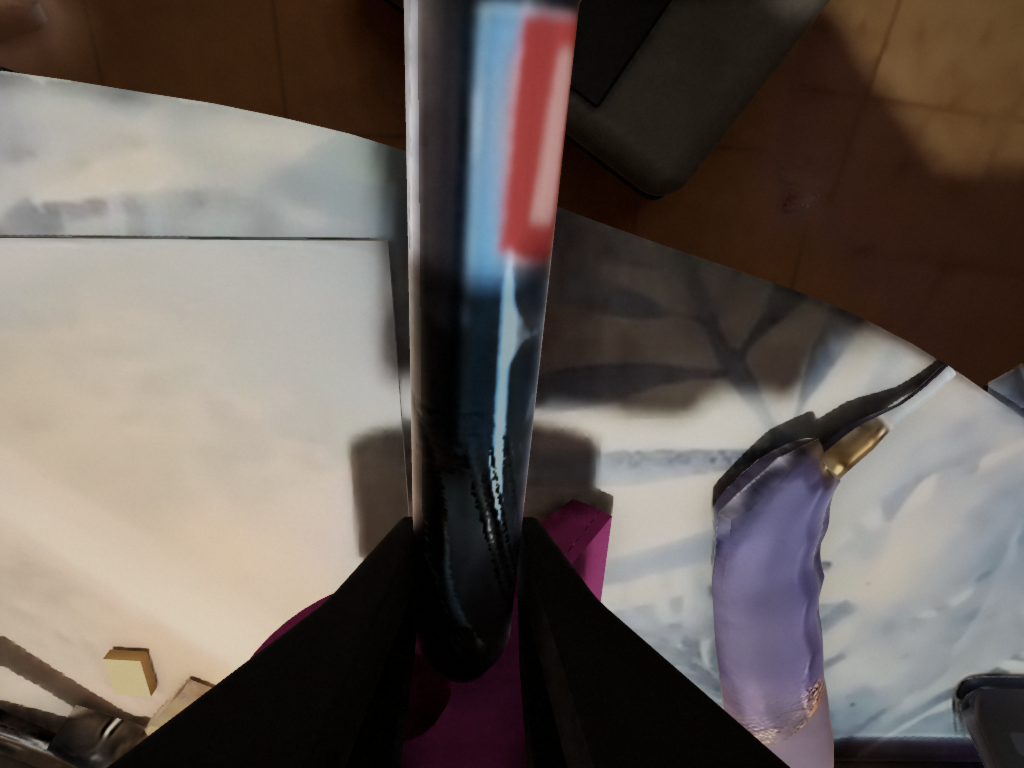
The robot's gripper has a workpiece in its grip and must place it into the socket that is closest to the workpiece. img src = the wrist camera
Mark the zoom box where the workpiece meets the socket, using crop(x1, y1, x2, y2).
crop(120, 268, 620, 768)
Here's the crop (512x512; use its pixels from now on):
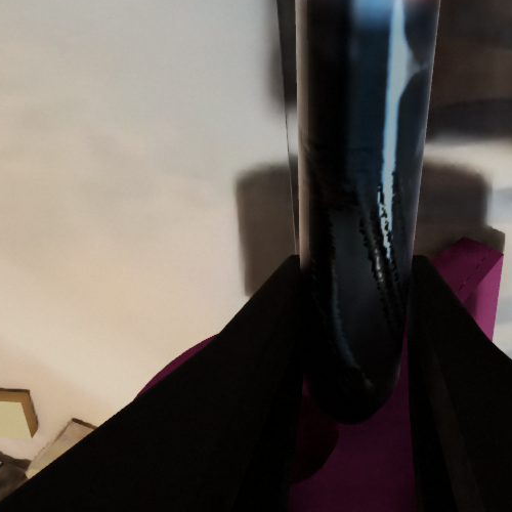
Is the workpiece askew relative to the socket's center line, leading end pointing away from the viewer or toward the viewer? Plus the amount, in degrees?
away, 2°
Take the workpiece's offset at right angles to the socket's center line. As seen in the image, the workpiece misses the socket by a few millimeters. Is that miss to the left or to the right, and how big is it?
To the right, 12 mm
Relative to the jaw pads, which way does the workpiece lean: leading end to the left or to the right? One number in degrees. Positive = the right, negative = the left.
-1
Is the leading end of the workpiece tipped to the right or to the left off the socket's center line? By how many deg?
left, 1°
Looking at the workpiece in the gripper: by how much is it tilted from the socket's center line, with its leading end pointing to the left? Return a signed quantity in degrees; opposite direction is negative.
1
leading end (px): (349, 390)
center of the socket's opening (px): (288, 436)
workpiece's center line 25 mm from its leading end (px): (351, 289)
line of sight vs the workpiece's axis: 39°
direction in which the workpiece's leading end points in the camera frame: [-0.05, 0.89, 0.46]
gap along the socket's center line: 12 mm
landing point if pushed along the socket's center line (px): (349, 434)
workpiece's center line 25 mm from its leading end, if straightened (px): (349, 286)
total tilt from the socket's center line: 2°
